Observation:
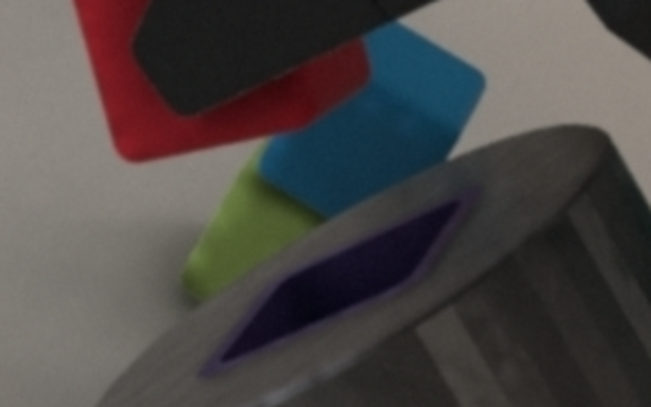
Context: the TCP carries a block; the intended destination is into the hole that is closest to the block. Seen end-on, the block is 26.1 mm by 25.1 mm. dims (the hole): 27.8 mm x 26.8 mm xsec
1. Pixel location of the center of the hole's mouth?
x=341, y=280
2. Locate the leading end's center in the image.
x=250, y=127
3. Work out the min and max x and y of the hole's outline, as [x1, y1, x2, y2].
[212, 194, 466, 368]
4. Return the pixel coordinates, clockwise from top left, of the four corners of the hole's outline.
x=283, y=278, x=466, y=194, x=406, y=282, x=212, y=368
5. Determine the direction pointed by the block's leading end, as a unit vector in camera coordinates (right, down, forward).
[0.27, 0.96, 0.11]
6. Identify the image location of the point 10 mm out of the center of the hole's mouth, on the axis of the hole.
x=300, y=210
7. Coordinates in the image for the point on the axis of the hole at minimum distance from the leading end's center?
x=251, y=127
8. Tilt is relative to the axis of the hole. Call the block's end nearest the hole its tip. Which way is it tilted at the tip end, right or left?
left
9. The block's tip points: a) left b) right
a
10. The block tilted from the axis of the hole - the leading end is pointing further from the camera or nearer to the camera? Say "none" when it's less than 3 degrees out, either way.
none
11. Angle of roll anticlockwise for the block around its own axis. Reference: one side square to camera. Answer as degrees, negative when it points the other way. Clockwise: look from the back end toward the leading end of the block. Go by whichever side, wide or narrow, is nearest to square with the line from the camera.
-24
